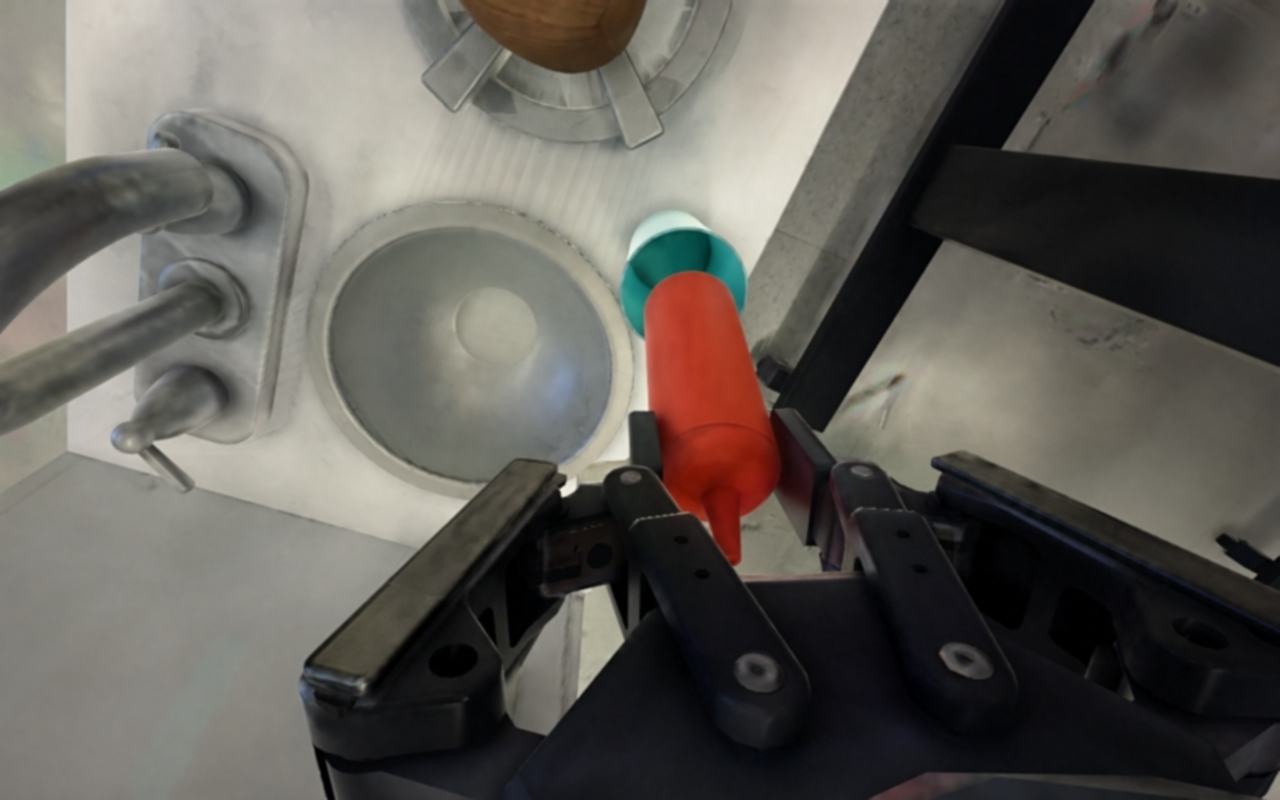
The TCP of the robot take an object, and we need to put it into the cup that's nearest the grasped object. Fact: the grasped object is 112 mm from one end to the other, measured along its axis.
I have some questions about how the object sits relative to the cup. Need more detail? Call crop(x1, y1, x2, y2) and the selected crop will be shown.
crop(470, 160, 920, 610)
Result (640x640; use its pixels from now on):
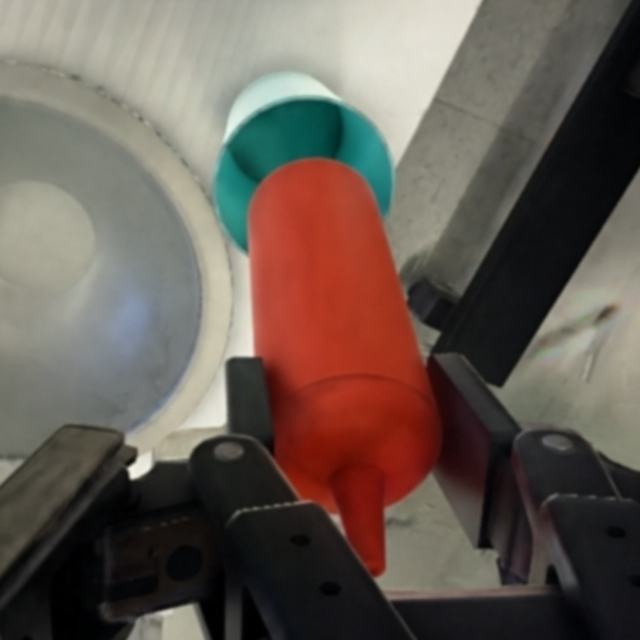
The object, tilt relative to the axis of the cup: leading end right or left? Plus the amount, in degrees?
5° right
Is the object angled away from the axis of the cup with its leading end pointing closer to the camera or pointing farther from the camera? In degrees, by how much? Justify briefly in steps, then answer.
Leading end at [311, 214]
50 mm back along its center line: [331, 332]
If it were straight, that would be at [336, 288]
The difference has a component of 42.2 px farther from the camera
At about 4.16 px/mm, that's 42.2 / 4.16 = 10.1 mm
Its tail end leans asin(10.1 / 50) = 12° that way, so its leading end points closer to the camera
Final answer: 12° closer
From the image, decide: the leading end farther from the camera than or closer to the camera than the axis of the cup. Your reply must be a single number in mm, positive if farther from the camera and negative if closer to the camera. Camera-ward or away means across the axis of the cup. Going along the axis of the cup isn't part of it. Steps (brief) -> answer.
Leading end at [311, 214], cup at [304, 189]
Gap along the axis ≈ 3.5 mm
Pushed straight in, it lands at [310, 210]
Its miss has a component of 22.0 px farther from the camera
Scale that way ≈ 3.58 px/mm
Offset = 22.0 / 3.58 = 6.1 mm
Final answer: +6.1
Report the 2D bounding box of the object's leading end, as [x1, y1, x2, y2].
[247, 155, 375, 267]
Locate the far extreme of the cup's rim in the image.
[330, 266]
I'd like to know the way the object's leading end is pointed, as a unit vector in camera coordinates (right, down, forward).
[-0.02, -0.63, 0.77]
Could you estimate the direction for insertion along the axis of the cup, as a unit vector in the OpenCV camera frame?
[-0.03, -0.45, 0.89]
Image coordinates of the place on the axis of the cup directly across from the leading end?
[305, 192]
